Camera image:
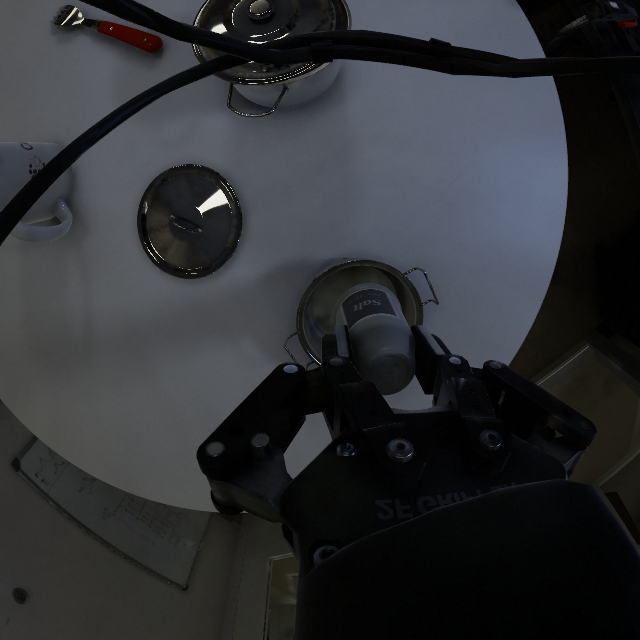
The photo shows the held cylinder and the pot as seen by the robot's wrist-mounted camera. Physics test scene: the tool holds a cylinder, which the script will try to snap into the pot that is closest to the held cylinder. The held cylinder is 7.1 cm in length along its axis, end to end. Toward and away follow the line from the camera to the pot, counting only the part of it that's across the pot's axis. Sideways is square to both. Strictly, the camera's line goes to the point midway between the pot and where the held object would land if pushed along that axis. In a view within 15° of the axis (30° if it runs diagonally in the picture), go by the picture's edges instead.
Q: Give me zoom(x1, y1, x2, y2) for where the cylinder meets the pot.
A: zoom(220, 130, 520, 430)
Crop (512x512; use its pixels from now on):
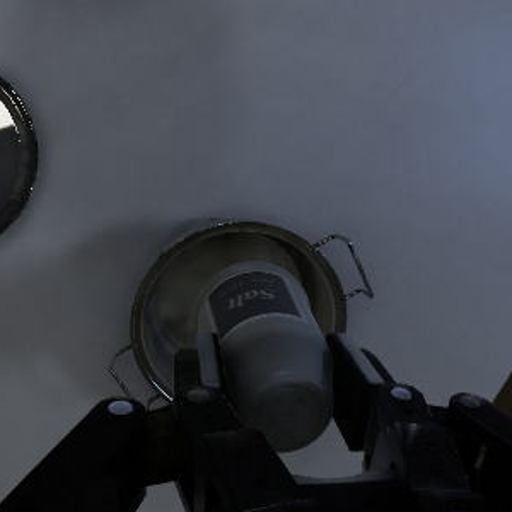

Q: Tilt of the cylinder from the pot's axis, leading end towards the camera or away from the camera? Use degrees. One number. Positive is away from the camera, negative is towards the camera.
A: 0

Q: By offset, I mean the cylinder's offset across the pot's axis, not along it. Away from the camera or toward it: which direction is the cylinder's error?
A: Toward the camera.

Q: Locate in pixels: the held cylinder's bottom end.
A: (251, 316)

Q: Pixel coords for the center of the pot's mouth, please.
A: (241, 331)

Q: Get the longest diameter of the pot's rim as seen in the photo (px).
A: 209 px

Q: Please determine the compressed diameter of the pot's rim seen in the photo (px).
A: 190 px

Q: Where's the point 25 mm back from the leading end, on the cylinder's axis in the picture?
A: (261, 344)

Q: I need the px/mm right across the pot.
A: 2.2

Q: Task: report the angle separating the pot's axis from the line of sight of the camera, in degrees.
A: 25°

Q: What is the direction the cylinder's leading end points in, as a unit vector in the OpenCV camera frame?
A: [0.00, -0.39, 0.92]

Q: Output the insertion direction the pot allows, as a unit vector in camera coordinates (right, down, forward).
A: [-0.01, -0.39, 0.92]

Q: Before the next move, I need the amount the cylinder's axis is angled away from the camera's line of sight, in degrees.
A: 24°

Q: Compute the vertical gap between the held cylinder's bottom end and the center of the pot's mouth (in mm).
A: 27.3 mm

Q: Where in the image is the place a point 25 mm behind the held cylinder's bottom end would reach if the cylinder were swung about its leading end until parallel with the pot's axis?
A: (261, 343)

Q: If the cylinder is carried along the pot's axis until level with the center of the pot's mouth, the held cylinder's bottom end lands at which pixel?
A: (242, 292)
